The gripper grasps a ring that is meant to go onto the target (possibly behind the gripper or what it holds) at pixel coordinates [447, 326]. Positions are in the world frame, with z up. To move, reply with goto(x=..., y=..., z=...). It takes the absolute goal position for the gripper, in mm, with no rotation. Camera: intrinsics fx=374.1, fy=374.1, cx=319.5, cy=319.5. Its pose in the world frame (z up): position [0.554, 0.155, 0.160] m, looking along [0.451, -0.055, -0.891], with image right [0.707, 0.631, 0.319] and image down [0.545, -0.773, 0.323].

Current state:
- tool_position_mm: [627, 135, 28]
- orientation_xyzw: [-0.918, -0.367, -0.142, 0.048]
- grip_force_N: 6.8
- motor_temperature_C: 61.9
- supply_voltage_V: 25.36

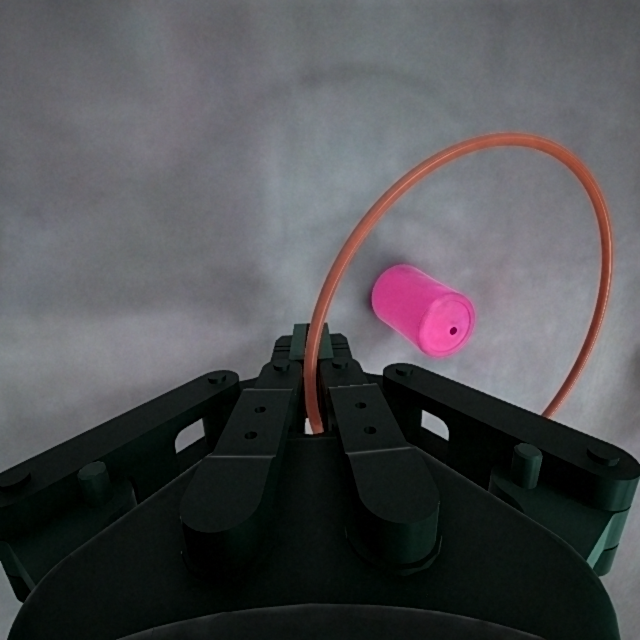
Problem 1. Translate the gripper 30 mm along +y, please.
goto(x=627, y=165, z=28)

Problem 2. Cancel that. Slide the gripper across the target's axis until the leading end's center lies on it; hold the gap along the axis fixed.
goto(x=619, y=133, z=28)

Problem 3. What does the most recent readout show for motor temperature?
61.9 C
